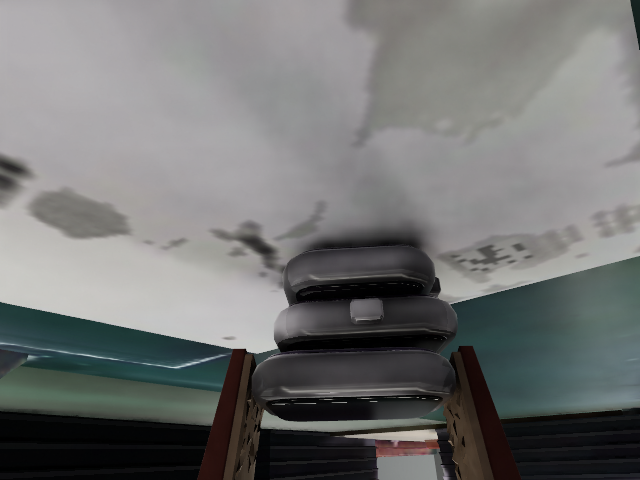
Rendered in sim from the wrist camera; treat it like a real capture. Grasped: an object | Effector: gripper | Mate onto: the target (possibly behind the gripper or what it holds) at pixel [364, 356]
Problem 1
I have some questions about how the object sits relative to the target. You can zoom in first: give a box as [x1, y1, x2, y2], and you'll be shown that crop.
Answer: [180, 110, 550, 480]
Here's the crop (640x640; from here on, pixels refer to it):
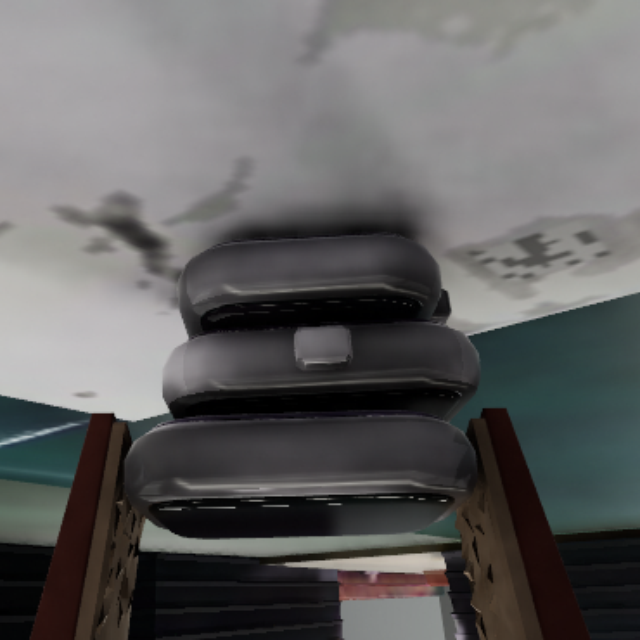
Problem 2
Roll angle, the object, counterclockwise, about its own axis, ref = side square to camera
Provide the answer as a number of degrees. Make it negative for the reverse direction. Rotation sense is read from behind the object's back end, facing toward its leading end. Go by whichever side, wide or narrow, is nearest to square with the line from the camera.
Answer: -1
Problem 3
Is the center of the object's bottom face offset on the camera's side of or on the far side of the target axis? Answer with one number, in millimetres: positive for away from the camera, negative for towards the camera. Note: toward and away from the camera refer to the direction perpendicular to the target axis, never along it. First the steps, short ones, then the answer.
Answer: Leading end at (295,432), target at (319,426)
Gap along the axis ≈ 1.8 mm
Pushed straight on, it lands at (294,421)
Its miss has a component of 6.5 px towards the camera
Scale that way ≈ 1.29 px/mm
Offset = 6.5 / 1.29 = 5.0 mm
=> -5.0
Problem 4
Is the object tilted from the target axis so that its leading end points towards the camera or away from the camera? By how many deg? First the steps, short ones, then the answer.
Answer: Leading end at (295,432)
10 mm back along its center line: (298,496)
If it were straight, that would be at (299,496)
The difference has a component of 0.4 px towards the camera
At about 0.84 px/mm, that's 0.4 / 0.84 = 0.5 mm
Its back end leans asin(0.5 / 10) = 3° that way, so its leading end points away from the camera
=> 3 degrees away
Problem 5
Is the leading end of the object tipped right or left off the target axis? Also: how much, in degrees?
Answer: 1 degree right
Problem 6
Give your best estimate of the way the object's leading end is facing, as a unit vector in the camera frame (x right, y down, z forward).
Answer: [-0.02, -0.87, 0.49]
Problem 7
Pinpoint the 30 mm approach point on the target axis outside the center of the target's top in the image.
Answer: (336,625)
